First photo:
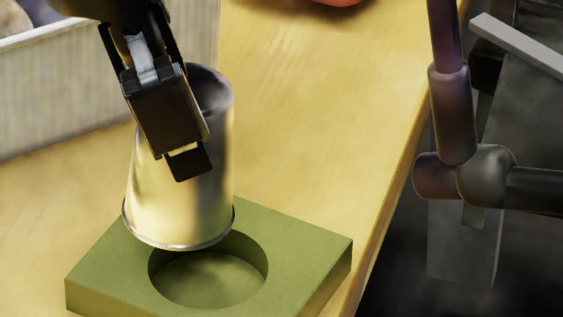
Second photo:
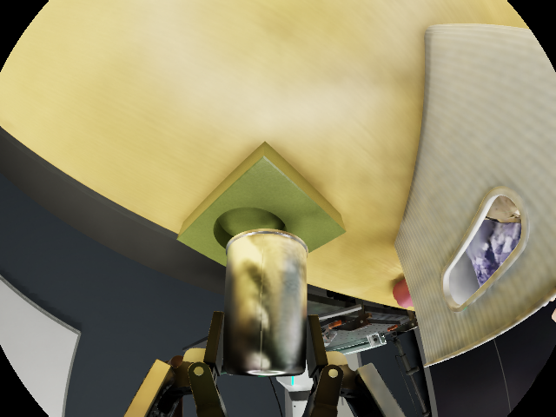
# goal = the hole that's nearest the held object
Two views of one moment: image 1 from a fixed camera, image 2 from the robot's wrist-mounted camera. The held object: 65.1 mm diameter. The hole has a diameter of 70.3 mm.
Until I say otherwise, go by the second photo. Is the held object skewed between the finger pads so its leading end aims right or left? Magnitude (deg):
0°
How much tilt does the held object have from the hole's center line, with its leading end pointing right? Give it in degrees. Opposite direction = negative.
0
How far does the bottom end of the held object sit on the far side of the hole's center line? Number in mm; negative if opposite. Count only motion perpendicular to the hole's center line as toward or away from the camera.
-14.4
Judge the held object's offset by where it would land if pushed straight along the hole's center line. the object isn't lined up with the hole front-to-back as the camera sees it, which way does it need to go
back, away from the camera
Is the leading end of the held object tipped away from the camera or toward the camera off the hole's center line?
toward
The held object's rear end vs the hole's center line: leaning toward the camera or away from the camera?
away
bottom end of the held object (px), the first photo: (178, 212)
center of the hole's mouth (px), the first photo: (208, 266)
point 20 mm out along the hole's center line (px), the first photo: (208, 241)
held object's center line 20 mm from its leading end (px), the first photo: (180, 186)
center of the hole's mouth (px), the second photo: (250, 235)
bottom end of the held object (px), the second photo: (266, 254)
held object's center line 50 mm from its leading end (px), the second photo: (265, 315)
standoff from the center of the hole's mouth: 31.3 mm
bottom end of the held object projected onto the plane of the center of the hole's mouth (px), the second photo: (267, 225)
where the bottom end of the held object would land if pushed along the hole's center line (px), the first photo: (178, 252)
